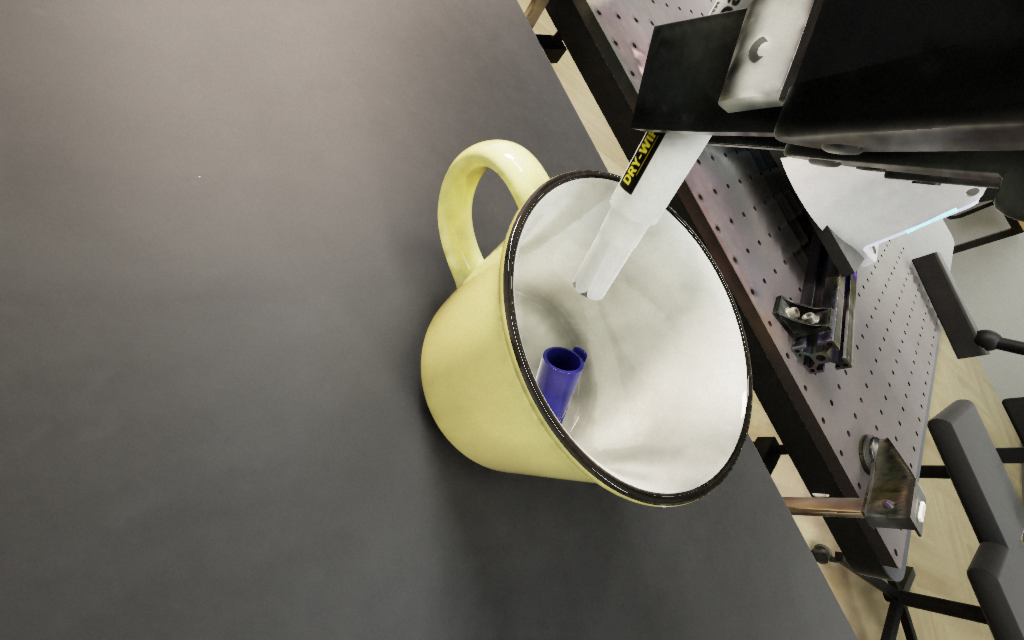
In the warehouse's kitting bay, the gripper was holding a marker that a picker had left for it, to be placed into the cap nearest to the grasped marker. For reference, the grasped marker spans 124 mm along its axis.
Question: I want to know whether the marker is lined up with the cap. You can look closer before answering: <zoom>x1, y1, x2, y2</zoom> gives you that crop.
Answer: <zoom>470, 170, 790, 490</zoom>
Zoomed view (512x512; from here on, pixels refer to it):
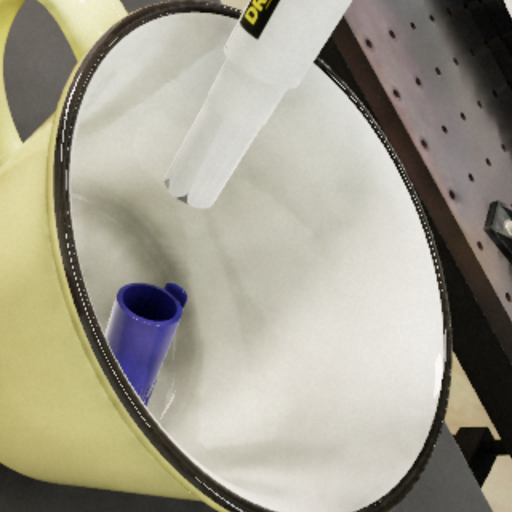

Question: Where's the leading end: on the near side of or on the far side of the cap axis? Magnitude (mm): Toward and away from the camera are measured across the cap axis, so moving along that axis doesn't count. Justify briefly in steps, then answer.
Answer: Leading end at (188, 190), cap at (149, 302)
Gap along the axis ≈ 28.5 mm
Pushed straight in, it lands at (153, 293)
Its miss has a component of 9.5 px to the far side
Scale that way ≈ 2.4 px/mm
Offset = 9.5 / 2.4 = 4.0 mm
Answer: Far side, 4.0 mm

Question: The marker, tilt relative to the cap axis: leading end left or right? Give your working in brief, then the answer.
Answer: Leading end at (188, 190)
30 mm back along its center line: (261, 65)
If it were straight, that would be at (235, 51)
The difference has a component of 28.3 px right
At about 5.45 px/mm, that's 28.3 / 5.45 = 5.2 mm
Its rear end leans asin(5.2 / 30) = 10° that way, so its leading end points left
Answer: Left

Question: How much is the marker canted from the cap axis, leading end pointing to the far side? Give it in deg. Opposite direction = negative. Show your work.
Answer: If it were straight, the marker would be seen about 66° from end-on
It's seen about 61° from end-on
Its rear end leans 66 - 61 = 5° to the near side, so its leading end points to the far side
Answer: 5

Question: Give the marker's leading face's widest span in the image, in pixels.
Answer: 55 px

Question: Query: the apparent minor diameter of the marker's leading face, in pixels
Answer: 27 px

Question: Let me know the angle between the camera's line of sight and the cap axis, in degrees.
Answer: 55°
